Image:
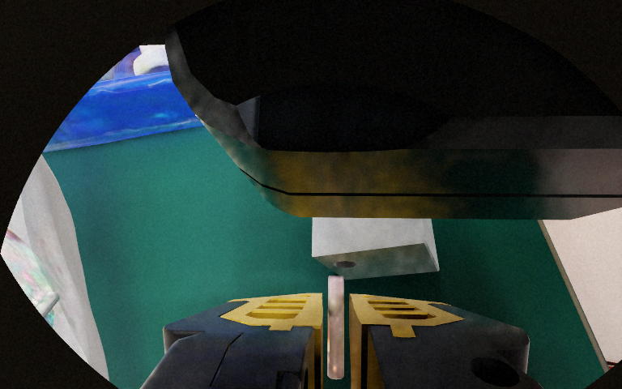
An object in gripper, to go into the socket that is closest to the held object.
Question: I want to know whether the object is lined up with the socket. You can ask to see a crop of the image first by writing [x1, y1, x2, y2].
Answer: [240, 230, 380, 370]
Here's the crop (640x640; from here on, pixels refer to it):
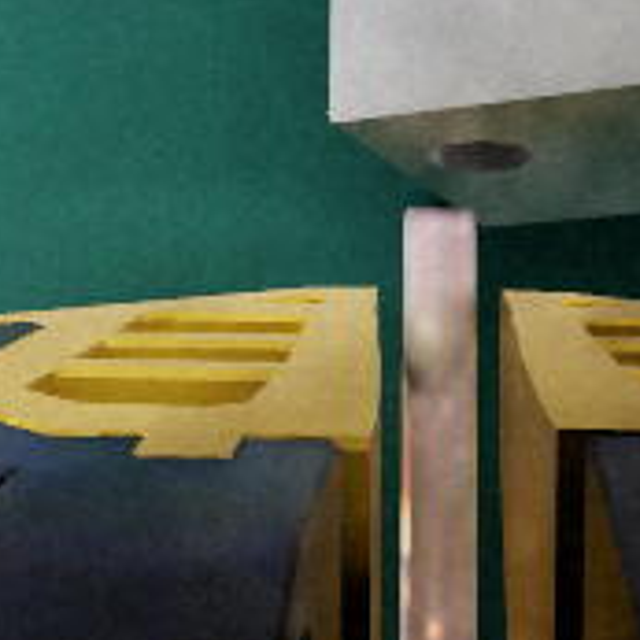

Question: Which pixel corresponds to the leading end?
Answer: (439, 208)

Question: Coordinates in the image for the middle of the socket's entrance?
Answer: (480, 157)

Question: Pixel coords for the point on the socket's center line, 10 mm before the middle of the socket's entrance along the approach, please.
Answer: (483, 282)

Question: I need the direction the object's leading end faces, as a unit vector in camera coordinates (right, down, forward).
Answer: [0.02, -0.97, 0.23]

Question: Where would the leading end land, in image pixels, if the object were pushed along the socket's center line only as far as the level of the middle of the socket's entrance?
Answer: (438, 148)

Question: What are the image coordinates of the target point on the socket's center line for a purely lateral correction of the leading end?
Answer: (481, 217)

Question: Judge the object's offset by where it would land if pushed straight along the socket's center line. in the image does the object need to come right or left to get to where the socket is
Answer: right

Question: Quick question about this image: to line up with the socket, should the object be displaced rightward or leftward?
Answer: It should be displaced rightward.

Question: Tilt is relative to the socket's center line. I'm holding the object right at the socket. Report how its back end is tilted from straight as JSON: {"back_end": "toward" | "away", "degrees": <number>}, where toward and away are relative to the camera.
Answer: {"back_end": "away", "degrees": 15}

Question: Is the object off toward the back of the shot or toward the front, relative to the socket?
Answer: Toward the front

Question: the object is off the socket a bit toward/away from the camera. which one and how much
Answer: toward, 3 mm
